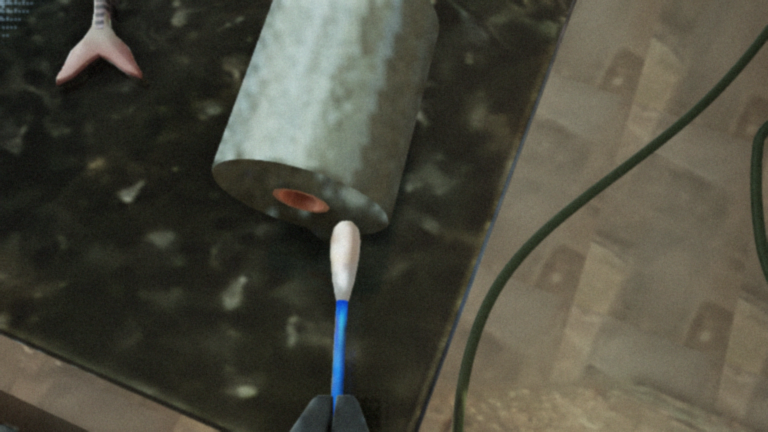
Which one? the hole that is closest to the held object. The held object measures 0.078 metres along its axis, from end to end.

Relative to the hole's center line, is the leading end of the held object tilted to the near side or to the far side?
far side

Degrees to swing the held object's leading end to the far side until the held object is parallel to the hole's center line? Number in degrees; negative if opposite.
-7

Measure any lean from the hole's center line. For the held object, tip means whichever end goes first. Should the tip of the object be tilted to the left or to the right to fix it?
The tip should be tilted to the right.

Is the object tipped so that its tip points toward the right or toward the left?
Its tip points toward the left.

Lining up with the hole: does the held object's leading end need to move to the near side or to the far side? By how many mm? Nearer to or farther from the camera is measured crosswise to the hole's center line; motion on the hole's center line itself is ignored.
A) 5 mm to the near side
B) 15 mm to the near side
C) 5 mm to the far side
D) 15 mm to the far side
C

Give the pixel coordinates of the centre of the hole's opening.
[300, 201]

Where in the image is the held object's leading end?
[346, 221]

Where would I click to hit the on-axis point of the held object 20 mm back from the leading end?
[341, 319]

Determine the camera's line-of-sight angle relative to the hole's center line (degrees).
72

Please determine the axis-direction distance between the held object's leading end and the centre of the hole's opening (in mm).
3

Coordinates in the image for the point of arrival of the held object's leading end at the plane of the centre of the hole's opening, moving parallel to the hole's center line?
[350, 208]

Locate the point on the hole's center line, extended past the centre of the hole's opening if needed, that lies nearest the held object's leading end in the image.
[296, 214]

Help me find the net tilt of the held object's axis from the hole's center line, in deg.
13
